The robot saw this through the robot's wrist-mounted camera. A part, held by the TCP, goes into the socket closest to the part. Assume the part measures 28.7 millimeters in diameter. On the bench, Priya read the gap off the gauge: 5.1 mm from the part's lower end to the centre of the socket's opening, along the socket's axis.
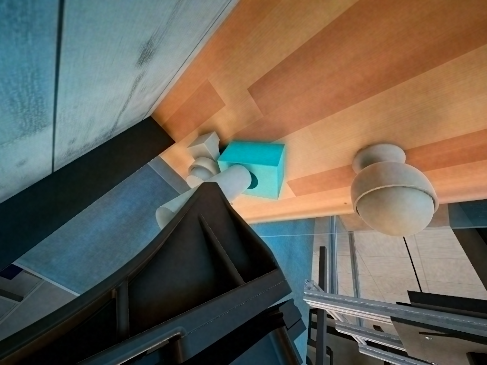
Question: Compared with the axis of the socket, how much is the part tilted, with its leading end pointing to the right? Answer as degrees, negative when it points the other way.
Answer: 16
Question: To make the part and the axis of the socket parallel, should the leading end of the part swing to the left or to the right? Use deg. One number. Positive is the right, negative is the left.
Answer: -16
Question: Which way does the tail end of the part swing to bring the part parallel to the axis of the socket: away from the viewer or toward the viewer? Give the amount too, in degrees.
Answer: 14 degrees away
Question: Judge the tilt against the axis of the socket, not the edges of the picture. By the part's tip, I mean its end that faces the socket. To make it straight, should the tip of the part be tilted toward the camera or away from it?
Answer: The tip should be tilted 14° toward the camera.
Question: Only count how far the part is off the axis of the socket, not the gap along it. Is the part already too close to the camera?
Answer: Yes
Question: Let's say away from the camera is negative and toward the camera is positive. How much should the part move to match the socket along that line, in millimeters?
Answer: -5.0 mm
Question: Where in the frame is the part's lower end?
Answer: [239, 177]
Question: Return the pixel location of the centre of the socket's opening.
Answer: [245, 179]
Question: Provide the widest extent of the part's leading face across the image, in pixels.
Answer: 27
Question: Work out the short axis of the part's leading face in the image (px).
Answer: 21
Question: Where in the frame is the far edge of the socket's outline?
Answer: [241, 187]
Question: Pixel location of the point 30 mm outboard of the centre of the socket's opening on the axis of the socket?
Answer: [235, 199]
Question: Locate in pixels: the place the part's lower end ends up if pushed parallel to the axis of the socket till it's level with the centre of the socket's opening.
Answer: [241, 174]
